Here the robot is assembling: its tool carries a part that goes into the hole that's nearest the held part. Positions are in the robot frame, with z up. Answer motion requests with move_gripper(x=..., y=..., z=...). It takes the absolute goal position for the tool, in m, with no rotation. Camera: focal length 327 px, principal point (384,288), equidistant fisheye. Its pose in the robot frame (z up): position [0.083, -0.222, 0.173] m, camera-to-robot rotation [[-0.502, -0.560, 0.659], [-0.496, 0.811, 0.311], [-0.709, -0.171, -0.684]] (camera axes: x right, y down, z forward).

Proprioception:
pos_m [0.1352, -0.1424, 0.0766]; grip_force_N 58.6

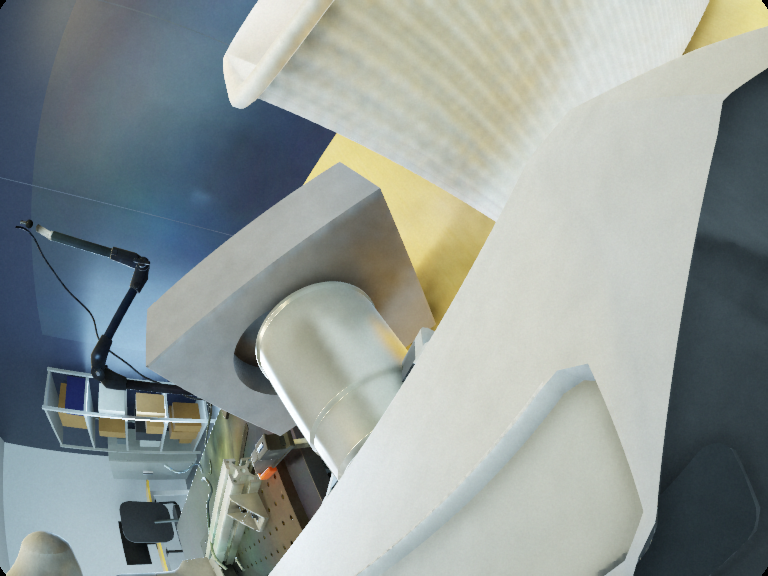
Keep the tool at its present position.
move_gripper(x=0.1352, y=-0.1424, z=0.0766)

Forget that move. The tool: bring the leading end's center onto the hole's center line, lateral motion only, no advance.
move_gripper(x=0.1352, y=-0.1297, z=0.0808)
